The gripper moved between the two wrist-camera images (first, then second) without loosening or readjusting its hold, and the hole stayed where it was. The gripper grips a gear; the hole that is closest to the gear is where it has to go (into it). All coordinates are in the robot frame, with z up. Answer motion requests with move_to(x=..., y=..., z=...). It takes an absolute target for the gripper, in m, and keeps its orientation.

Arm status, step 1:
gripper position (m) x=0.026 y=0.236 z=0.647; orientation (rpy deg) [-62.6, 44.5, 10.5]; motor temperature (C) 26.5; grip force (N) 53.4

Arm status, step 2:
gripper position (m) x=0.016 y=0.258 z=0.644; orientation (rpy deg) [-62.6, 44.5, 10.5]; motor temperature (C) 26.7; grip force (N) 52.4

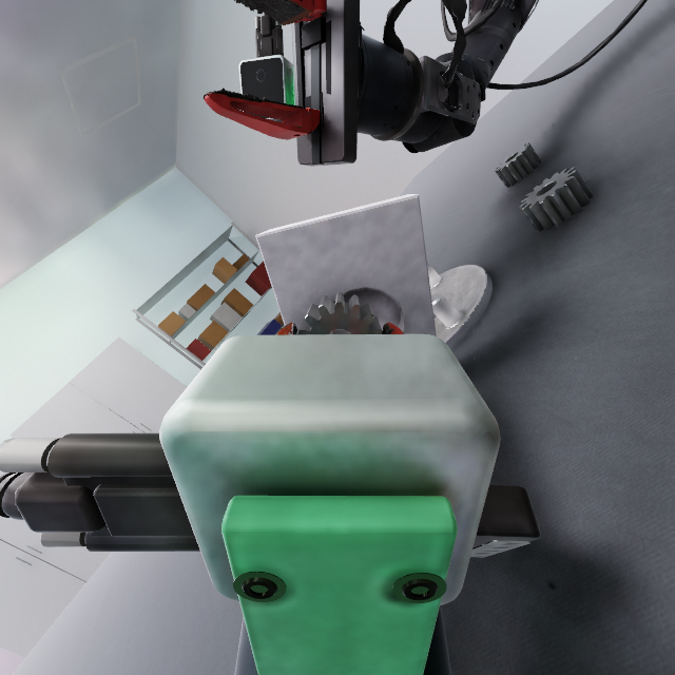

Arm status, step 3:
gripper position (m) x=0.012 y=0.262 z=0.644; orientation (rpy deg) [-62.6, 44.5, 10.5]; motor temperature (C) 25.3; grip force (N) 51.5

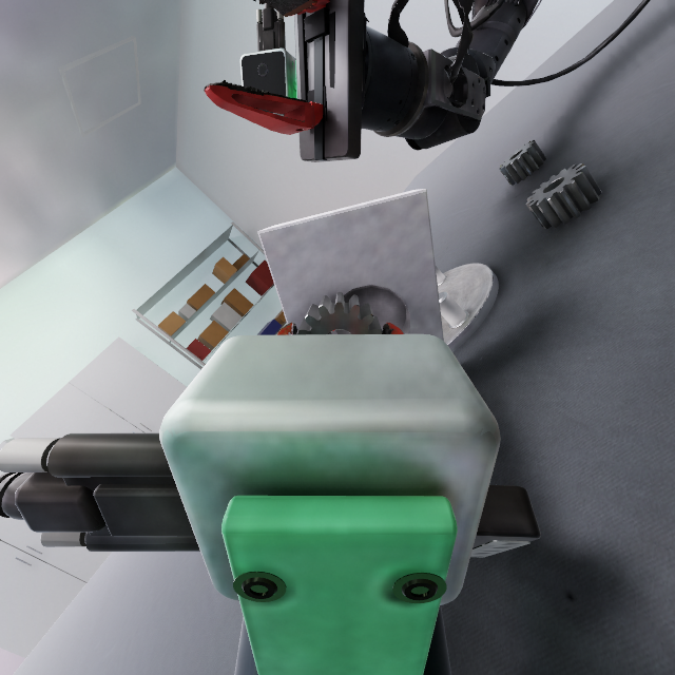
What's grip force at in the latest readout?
51.5 N
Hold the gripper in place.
move_to(x=0.012, y=0.262, z=0.644)
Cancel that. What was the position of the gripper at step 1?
x=0.026 y=0.236 z=0.647
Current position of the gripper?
x=0.012 y=0.262 z=0.644
